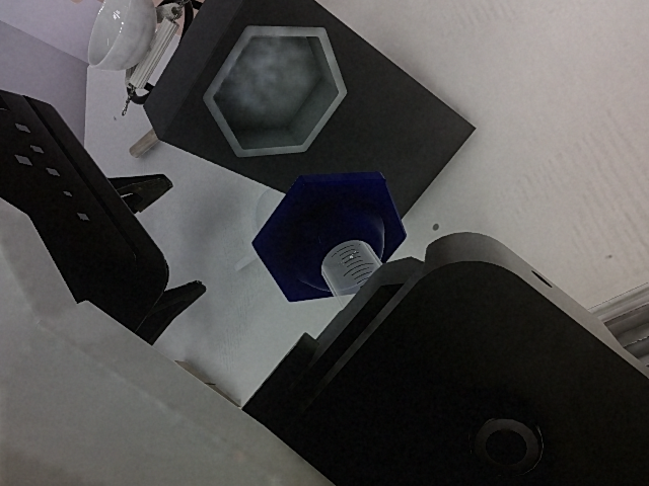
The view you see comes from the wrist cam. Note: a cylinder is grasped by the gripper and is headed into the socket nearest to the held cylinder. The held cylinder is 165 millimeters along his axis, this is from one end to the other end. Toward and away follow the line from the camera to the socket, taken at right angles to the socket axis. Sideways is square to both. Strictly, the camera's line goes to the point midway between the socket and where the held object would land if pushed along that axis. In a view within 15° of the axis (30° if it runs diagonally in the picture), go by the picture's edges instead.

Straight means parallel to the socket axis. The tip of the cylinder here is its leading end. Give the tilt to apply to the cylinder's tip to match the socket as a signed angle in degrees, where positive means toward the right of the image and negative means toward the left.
-2°

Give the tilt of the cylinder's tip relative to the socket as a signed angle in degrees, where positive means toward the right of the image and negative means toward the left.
+2°

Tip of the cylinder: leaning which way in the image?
Right

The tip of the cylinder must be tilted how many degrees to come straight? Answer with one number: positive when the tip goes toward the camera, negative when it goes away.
+7°

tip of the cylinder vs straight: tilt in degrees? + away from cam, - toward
+7°

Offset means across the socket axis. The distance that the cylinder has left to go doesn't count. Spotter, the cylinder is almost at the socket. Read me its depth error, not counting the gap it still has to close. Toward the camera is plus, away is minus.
-1.1 mm

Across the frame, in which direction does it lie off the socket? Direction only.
left

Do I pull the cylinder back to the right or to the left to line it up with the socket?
right

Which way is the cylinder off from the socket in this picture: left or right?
left
